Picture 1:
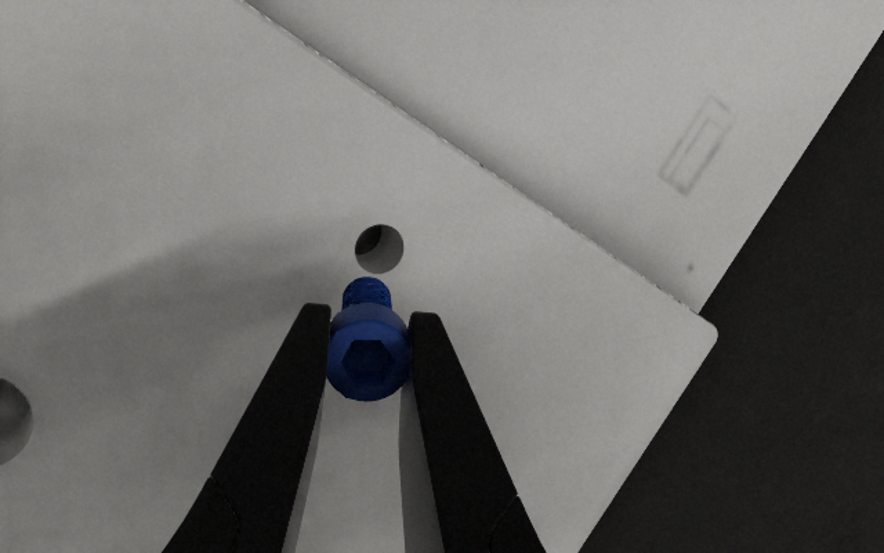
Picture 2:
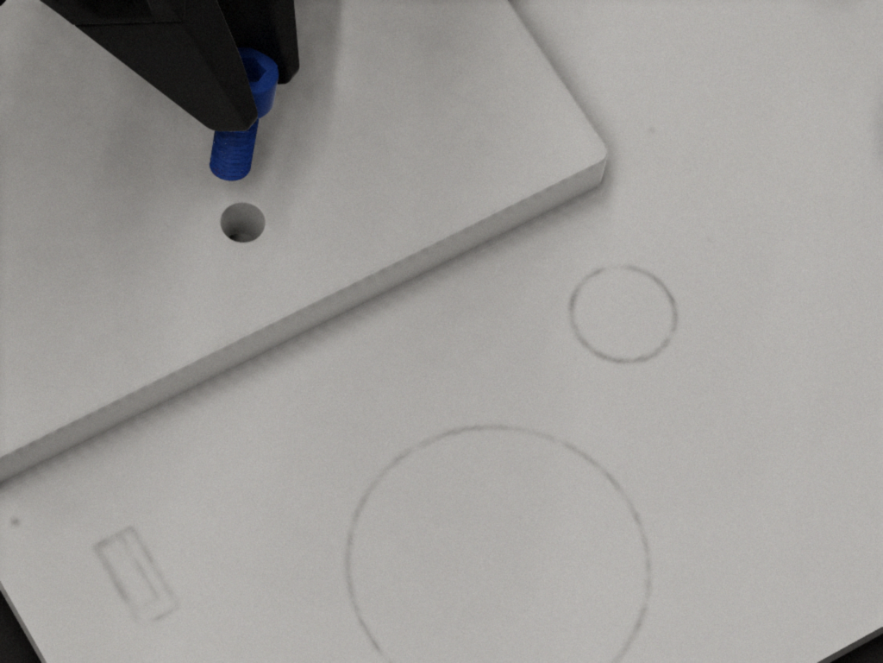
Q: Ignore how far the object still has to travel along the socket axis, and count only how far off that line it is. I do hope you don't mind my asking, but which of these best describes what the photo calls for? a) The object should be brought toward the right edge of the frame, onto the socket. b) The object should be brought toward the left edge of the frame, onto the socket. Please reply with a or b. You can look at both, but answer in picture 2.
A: a

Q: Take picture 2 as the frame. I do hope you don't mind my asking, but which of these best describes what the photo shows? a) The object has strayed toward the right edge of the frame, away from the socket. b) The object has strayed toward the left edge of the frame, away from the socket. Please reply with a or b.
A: b

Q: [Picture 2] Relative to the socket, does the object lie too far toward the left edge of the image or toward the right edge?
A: It lies too far toward the left edge.

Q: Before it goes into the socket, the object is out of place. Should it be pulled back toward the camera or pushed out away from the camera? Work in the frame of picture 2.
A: Pulled back

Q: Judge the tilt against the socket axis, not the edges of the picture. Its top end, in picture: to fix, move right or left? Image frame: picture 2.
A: left

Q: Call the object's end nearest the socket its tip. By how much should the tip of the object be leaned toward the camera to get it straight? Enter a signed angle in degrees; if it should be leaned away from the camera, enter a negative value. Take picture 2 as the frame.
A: -15°
